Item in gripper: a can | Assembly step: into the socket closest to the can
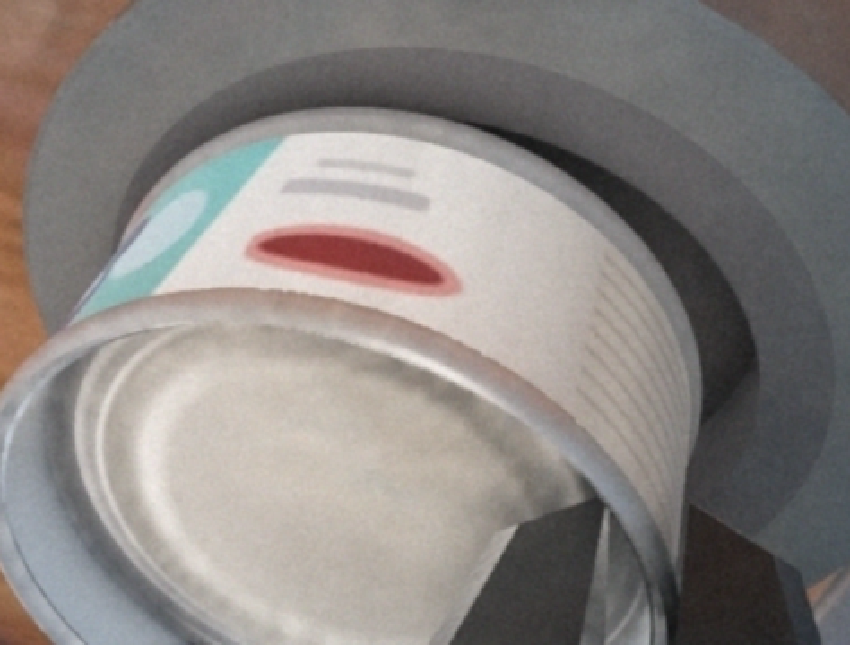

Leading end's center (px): (397,368)
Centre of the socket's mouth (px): (450,371)
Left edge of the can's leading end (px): (119,270)
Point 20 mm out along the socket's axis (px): (407,505)
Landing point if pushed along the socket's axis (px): (405,345)
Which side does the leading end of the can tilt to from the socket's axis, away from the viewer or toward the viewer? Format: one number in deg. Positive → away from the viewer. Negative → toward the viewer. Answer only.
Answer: 4
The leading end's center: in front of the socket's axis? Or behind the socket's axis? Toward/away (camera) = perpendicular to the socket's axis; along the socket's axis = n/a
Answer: In front
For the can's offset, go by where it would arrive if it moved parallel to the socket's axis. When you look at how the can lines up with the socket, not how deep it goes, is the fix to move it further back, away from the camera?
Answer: Yes
